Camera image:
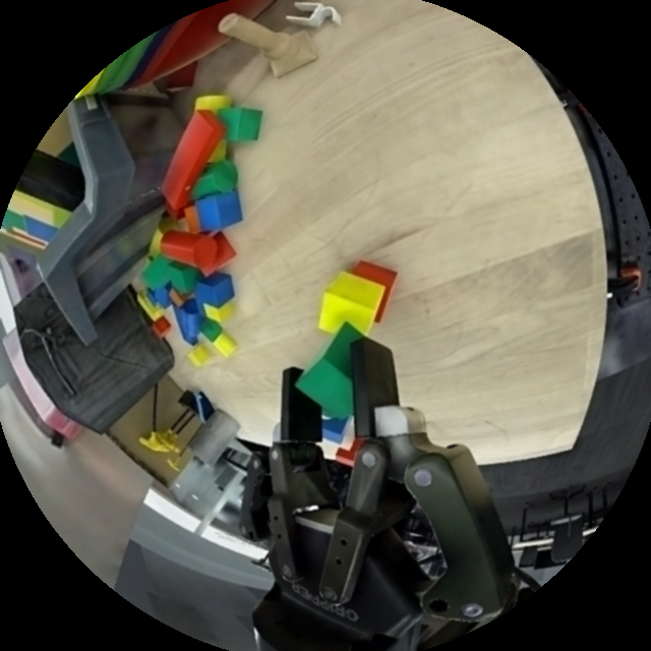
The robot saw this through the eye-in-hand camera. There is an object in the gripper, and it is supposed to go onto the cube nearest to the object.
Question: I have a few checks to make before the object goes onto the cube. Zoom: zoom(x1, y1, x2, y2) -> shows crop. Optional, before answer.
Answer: zoom(280, 250, 480, 450)
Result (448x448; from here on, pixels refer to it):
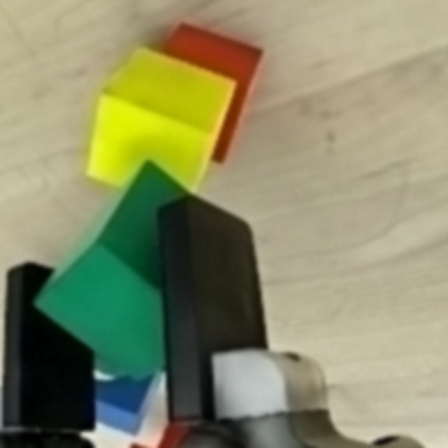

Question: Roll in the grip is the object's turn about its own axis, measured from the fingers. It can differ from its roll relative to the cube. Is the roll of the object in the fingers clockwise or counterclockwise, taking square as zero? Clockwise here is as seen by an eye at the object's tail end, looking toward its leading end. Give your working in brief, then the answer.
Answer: Across its leading end, its midline runs from (115, 192) to (209, 268)
Square in the fingers, that would run from (126, 184) to (197, 274)
So it's rolled about 17° counterclockwise
Answer: Counterclockwise

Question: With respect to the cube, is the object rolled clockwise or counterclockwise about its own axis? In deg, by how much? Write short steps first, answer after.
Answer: Across its leading end, its midline runs from (115, 192) to (209, 268)
Matched to the cube, that would run from (107, 208) to (221, 255)
So it's rolled about 22° clockwise
Answer: Clockwise, 22°

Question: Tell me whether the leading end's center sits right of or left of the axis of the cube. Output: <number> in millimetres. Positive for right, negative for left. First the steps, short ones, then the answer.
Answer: Leading end at (163, 231), cube at (143, 157)
Gap along the axis ≈ 17.8 mm
Pushed straight on, it lands at (185, 186)
Its miss has a component of 50.8 px right
Scale that way ≈ 3.84 px/mm
Offset = 50.8 / 3.84 = 13.2 mm
Answer: 13.2

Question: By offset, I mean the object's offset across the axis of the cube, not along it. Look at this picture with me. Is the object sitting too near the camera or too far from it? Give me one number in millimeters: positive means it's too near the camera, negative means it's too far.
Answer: -1.7 mm

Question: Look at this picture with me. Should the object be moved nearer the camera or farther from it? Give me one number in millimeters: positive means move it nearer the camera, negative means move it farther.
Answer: +1.7 mm

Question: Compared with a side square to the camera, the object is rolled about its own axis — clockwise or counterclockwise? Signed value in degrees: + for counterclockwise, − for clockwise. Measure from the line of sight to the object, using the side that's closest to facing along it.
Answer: -17

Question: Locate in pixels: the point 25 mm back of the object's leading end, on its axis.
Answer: (125, 307)

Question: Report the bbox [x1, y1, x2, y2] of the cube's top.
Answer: [85, 91, 212, 216]

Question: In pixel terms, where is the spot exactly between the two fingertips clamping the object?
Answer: (119, 242)

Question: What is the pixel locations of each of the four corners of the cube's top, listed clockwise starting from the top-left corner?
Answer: (98, 91), (212, 135), (184, 216), (85, 175)

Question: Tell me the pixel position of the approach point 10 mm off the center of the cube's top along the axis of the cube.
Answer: (129, 180)

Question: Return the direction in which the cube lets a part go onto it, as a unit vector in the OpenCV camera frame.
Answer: [0.41, -0.58, 0.71]

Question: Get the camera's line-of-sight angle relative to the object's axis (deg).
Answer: 44°

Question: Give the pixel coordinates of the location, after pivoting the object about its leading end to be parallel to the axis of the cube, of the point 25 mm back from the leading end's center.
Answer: (123, 311)
